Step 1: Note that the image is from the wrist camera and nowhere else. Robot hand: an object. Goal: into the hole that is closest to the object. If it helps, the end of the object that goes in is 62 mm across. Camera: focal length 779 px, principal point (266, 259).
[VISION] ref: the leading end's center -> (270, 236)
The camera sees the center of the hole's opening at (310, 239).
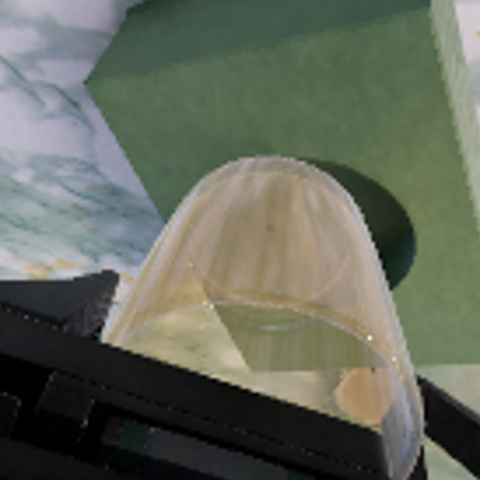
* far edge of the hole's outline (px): (291, 303)
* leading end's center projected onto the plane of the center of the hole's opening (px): (279, 207)
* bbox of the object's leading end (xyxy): [179, 154, 362, 308]
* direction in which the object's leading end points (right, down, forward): [0.06, -0.56, 0.82]

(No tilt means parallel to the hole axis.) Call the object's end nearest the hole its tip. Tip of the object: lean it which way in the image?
Right

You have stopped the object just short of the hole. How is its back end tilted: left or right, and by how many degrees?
Right, 6°
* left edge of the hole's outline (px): (210, 212)
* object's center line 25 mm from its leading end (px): (265, 286)
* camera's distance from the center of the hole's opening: 24.8 cm

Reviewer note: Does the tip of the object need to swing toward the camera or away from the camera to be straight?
The tip needs to swing 14° toward the camera.

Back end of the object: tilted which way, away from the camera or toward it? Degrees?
Toward the camera, 14°

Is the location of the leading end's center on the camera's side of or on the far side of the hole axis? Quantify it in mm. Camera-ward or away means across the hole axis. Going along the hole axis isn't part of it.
10.2 mm to the camera's side

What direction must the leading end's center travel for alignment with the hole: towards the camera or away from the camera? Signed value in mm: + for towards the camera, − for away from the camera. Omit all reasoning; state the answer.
-10.2

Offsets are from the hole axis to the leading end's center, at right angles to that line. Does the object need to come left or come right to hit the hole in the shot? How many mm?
Right, 12.2 mm
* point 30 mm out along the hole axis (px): (293, 311)
